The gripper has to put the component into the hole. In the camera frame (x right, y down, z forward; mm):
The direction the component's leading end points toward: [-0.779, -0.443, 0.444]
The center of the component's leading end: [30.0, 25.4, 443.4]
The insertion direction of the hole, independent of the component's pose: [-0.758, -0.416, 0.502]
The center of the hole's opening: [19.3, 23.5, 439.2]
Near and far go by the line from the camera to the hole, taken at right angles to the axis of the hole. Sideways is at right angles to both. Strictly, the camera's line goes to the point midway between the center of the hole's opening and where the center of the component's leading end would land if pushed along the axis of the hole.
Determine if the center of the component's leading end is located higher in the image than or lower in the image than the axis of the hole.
higher

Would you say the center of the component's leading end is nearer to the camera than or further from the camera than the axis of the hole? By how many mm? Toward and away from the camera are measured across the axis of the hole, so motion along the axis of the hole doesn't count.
further, 8.7 mm

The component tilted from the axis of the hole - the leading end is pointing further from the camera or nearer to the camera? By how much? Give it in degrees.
nearer, 4°

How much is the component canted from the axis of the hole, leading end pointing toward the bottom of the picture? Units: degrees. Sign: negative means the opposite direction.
-1
